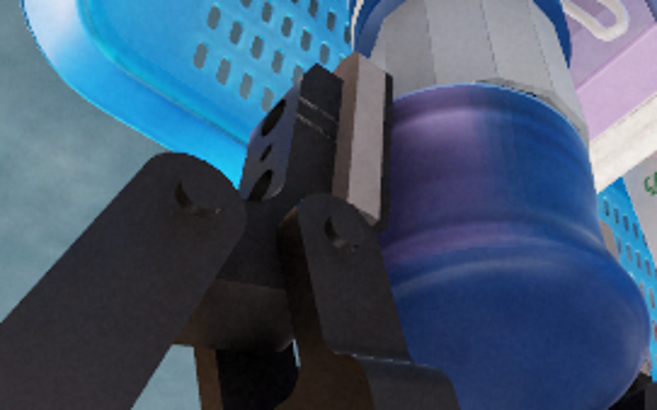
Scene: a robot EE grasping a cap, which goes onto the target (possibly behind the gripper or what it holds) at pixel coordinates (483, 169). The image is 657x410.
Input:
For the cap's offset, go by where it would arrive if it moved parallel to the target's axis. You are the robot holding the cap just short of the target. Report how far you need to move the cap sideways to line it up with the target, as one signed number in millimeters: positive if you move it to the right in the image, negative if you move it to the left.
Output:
+5.1 mm
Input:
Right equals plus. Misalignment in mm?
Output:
-5.1 mm
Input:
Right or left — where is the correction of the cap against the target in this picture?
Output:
Right
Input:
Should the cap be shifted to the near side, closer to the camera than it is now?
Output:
No
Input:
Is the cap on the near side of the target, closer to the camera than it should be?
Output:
Yes
